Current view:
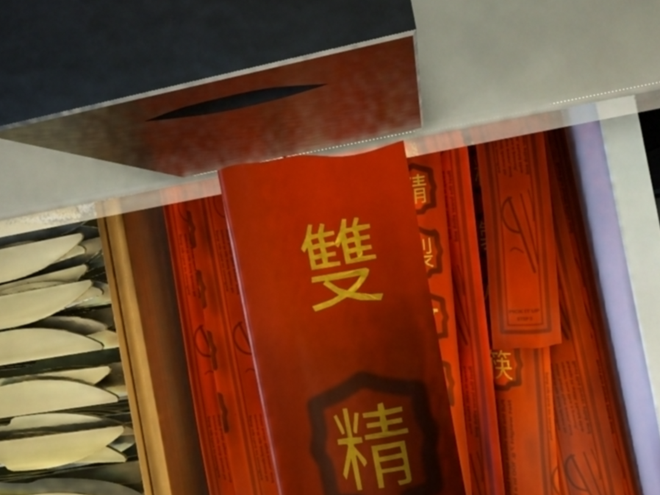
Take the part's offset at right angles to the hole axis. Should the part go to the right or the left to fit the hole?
It should go to the left.
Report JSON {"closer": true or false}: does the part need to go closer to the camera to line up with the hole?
{"closer": false}
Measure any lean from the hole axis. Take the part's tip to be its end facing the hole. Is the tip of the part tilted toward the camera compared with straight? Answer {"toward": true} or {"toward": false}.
{"toward": true}
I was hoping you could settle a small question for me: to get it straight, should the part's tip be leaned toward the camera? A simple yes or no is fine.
No
